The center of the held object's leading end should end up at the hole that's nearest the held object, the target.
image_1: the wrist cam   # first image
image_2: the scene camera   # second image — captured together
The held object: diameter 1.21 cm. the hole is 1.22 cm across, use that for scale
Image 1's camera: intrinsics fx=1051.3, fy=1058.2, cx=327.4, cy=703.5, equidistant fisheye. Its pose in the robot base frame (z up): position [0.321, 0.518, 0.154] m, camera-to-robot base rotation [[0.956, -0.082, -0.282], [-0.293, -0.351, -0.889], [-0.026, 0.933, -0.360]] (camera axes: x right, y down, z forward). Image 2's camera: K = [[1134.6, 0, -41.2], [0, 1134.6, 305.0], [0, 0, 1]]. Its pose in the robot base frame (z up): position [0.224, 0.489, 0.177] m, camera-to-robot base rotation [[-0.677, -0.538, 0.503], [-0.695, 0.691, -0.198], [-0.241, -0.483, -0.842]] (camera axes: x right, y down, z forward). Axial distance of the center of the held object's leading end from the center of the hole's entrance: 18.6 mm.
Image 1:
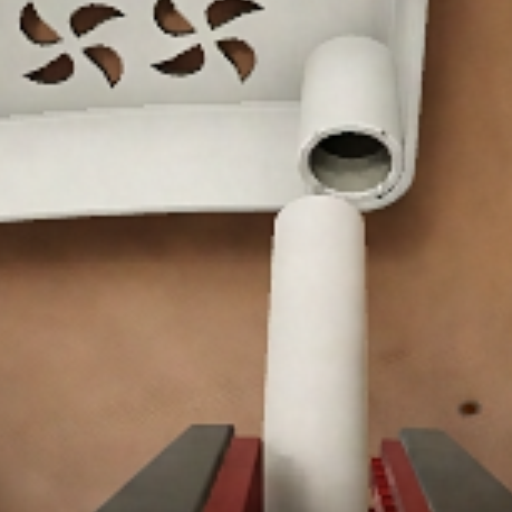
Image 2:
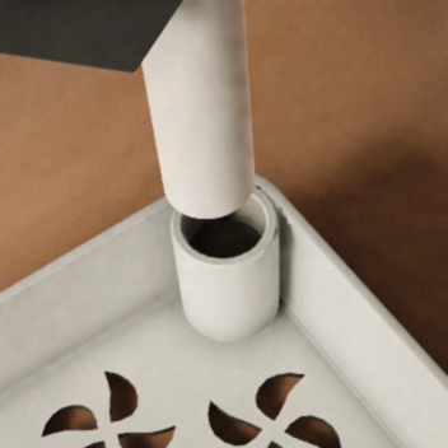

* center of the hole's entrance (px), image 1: (350, 164)
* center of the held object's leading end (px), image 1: (319, 226)
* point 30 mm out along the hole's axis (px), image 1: (347, 308)
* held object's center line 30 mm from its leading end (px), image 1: (316, 397)
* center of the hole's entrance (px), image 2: (224, 222)
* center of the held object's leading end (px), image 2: (209, 183)
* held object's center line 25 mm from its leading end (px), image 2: (194, 60)
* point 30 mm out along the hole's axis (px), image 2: (213, 96)
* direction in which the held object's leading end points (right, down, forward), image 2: [0.25, 0.49, 0.83]
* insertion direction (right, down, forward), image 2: [0.24, 0.48, 0.84]
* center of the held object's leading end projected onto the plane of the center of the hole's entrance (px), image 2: (215, 253)
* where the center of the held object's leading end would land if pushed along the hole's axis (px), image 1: (323, 143)

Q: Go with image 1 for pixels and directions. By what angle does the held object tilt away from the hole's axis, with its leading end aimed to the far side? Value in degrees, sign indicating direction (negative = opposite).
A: 0

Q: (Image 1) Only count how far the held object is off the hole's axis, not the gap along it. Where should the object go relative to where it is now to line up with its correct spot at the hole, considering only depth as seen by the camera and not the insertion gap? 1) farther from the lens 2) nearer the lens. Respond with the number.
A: 1

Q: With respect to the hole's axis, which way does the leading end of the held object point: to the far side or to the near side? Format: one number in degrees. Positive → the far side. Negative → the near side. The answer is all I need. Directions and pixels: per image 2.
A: -1
